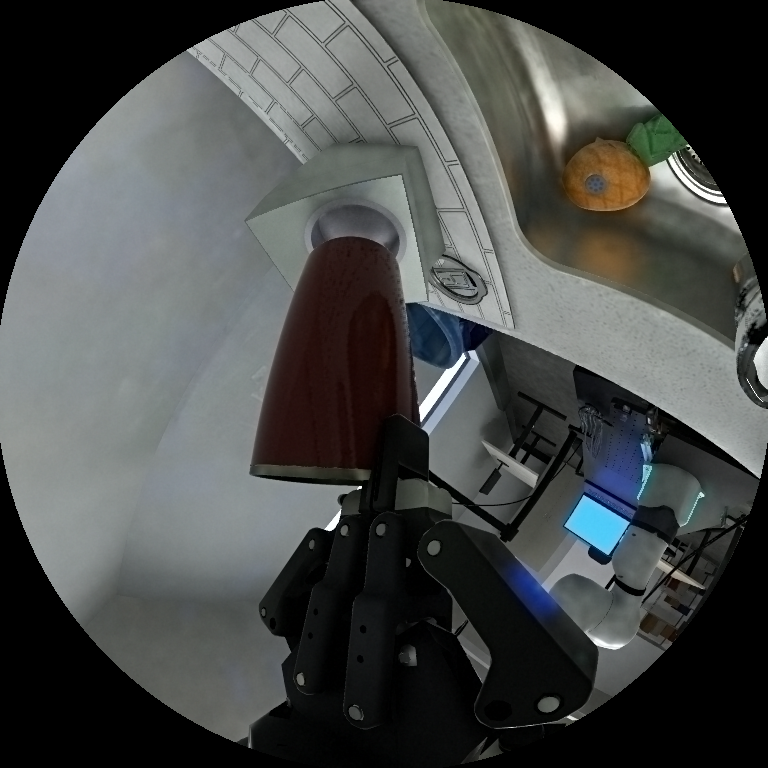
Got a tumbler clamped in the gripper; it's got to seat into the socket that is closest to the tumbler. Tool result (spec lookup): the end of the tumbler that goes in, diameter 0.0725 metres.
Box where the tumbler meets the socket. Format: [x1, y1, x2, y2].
[170, 120, 550, 500]
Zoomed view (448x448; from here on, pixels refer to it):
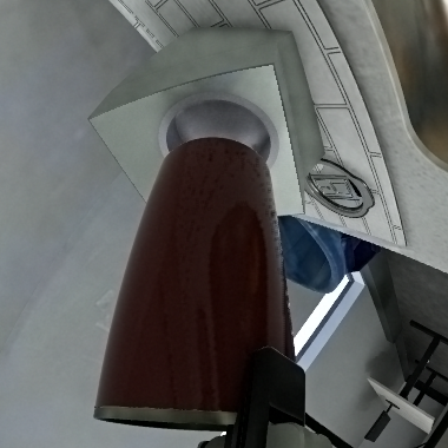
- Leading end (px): (214, 180)
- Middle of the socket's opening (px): (217, 145)
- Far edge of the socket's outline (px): (208, 181)
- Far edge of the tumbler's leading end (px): (205, 214)
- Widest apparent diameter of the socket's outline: 105 px
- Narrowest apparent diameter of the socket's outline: 82 px
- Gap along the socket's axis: 37 mm
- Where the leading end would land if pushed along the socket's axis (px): (223, 146)
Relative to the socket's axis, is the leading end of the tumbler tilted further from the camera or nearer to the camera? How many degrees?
0°
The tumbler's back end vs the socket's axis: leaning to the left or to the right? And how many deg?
Right, 5°
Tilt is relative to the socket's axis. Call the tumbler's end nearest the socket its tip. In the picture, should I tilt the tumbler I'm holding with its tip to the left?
No
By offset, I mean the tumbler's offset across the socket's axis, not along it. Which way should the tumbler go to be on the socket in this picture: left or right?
left
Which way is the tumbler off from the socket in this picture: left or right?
right
